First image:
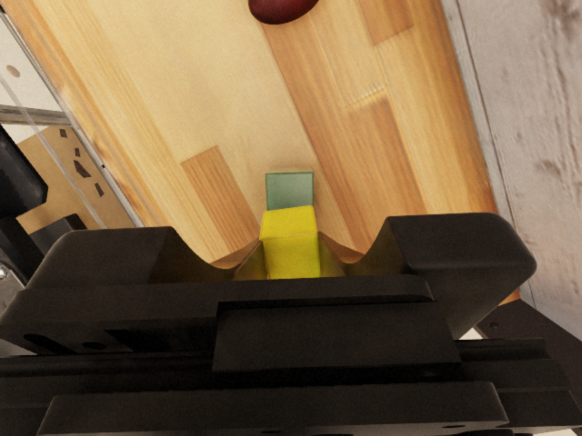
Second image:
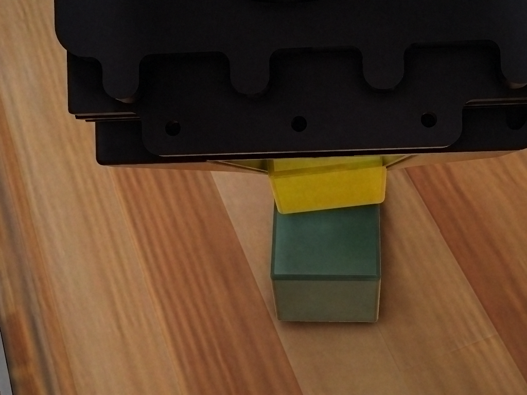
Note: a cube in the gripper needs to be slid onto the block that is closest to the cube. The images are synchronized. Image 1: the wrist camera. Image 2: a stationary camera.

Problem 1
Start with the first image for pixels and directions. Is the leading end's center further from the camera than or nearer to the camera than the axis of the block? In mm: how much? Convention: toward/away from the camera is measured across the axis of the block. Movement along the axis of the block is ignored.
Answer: 1.6 mm further

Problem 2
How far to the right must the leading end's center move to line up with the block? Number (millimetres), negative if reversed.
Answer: -0.2

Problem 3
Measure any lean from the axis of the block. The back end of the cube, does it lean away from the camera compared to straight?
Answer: Yes

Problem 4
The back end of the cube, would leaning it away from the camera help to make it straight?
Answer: No

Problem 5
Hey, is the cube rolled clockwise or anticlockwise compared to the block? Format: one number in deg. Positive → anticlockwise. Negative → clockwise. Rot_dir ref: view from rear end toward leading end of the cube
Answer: 6.5

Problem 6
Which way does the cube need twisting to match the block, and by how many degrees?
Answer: Clockwise, 6.5°

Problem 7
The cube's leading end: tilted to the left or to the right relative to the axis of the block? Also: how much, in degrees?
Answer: 0.8° right

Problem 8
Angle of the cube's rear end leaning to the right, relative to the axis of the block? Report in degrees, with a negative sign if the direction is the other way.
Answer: -0.8
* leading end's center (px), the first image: (291, 229)
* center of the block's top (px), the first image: (290, 220)
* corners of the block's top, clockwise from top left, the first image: (264, 173), (314, 171), (314, 262), (269, 264)
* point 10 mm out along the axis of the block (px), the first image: (291, 224)
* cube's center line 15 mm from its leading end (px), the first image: (291, 243)
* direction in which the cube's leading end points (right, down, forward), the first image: [-0.01, -0.49, 0.87]
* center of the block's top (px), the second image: (326, 184)
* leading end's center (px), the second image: (325, 158)
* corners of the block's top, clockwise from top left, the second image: (278, 102), (377, 101), (381, 278), (269, 277)
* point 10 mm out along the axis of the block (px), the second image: (325, 164)
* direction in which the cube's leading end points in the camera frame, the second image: [0.11, 0.33, 0.94]
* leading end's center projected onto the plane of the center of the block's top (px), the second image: (326, 188)
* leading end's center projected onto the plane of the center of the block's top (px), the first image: (291, 222)

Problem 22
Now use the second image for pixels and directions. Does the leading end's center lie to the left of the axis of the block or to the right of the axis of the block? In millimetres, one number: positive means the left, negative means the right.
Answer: -0.1
